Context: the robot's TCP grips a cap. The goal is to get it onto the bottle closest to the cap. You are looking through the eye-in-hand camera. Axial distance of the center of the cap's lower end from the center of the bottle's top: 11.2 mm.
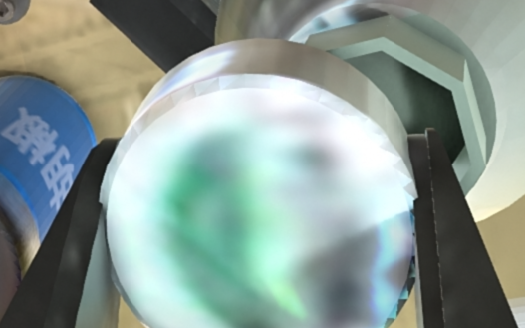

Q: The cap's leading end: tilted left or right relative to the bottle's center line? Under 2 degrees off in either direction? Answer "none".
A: Left

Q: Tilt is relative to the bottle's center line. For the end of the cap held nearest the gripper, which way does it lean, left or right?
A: right

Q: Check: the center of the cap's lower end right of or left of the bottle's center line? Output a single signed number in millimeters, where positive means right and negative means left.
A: -8.6

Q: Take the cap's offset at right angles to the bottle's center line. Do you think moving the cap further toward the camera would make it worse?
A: No

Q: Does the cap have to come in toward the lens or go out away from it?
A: in

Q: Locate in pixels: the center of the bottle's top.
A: (367, 148)

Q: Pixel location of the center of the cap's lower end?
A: (268, 179)

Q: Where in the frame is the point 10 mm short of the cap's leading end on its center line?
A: (261, 218)

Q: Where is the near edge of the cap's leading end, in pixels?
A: (316, 43)

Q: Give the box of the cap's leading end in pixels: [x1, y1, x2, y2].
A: [124, 36, 417, 313]

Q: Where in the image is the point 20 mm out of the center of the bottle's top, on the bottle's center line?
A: (349, 216)

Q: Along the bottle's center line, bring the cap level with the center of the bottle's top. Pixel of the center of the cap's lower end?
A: (284, 144)
